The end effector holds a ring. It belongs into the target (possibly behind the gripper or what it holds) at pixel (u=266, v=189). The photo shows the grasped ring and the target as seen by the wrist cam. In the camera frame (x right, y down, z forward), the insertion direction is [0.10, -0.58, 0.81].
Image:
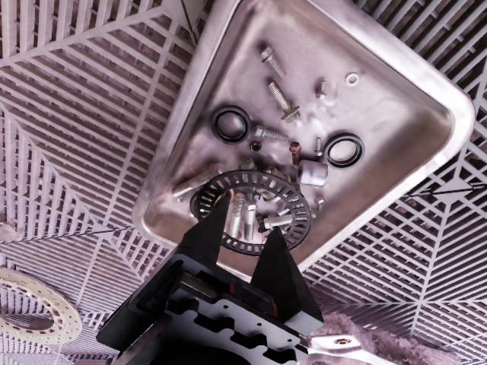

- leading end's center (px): (251, 217)
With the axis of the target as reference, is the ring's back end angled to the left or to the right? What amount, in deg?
left, 4°
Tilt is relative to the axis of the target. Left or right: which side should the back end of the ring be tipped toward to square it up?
Right
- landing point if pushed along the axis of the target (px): (253, 199)
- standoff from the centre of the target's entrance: 23.2 mm
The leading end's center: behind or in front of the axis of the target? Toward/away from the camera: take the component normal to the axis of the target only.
behind
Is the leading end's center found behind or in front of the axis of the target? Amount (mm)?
behind, 12.1 mm
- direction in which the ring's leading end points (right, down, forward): [0.18, -0.59, 0.79]
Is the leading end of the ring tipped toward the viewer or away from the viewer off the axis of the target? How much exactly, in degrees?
toward, 1°
